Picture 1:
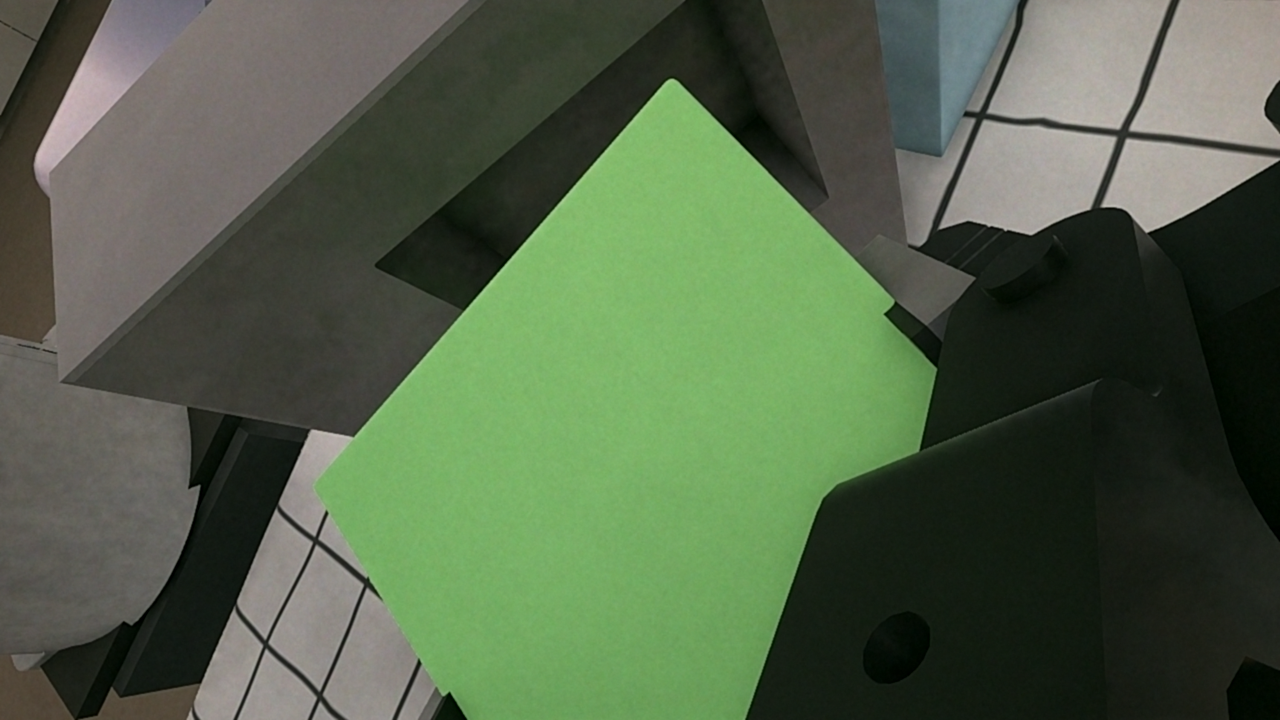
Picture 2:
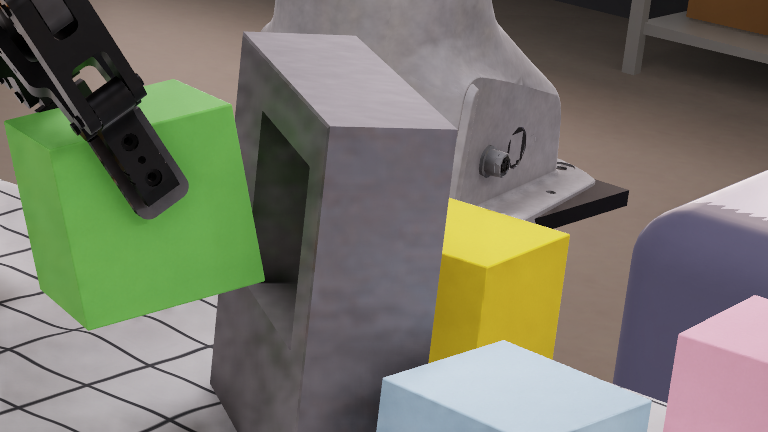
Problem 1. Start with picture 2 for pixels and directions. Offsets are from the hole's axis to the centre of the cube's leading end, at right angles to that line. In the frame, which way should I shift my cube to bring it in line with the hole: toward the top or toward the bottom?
bottom
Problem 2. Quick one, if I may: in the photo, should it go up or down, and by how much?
Down, 19.1 mm
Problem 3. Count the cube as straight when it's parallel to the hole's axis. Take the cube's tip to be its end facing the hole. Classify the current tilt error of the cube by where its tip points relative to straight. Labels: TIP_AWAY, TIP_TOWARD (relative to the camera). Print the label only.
TIP_AWAY
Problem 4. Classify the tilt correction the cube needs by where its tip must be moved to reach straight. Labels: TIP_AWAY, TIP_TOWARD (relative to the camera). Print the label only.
TIP_TOWARD
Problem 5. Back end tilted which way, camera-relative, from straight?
Toward the camera.
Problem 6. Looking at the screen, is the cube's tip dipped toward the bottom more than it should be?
No
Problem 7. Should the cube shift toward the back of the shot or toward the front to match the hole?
Toward the front
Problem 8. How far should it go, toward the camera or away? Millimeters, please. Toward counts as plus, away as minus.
+8.0 mm
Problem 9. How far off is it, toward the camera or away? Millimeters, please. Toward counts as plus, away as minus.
-8.0 mm
